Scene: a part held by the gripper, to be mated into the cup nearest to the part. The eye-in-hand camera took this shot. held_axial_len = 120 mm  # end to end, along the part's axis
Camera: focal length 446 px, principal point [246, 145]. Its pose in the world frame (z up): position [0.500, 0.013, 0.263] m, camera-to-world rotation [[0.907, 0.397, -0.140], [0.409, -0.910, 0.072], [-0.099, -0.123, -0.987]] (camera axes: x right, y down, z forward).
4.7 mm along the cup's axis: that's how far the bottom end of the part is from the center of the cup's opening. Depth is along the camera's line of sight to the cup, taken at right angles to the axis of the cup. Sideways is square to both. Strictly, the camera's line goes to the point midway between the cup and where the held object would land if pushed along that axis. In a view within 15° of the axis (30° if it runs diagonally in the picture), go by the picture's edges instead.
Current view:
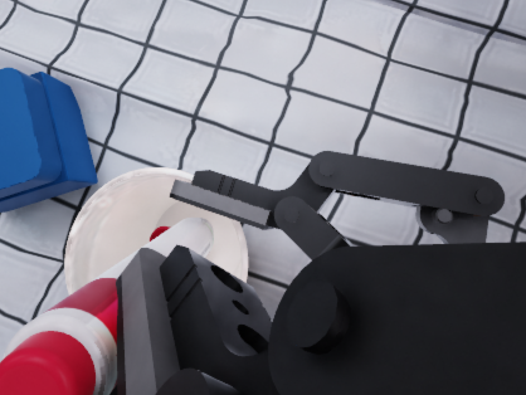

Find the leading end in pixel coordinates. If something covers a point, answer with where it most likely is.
[199, 232]

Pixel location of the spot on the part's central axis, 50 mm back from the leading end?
[168, 262]

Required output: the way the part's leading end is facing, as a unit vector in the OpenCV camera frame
[0.06, 0.03, 1.00]

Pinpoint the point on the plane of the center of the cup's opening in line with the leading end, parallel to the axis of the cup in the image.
[201, 231]

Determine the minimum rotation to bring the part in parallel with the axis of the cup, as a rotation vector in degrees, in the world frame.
[-4, -4, 0]

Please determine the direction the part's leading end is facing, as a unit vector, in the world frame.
[-0.07, 0.07, -0.99]

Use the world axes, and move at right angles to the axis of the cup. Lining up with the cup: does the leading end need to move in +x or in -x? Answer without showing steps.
-x

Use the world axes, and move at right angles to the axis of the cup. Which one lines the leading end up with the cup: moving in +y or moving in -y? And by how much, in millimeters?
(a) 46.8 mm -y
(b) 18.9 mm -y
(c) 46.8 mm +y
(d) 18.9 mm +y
b

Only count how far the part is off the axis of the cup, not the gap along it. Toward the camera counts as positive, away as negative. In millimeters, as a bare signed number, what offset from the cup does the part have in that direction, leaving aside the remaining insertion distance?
22.4

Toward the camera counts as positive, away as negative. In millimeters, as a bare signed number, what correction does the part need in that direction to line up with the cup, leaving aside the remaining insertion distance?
-22.4

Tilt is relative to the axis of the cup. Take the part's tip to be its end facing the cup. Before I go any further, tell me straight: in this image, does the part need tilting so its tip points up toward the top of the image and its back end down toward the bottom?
No

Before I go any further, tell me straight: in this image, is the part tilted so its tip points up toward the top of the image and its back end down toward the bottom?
Yes
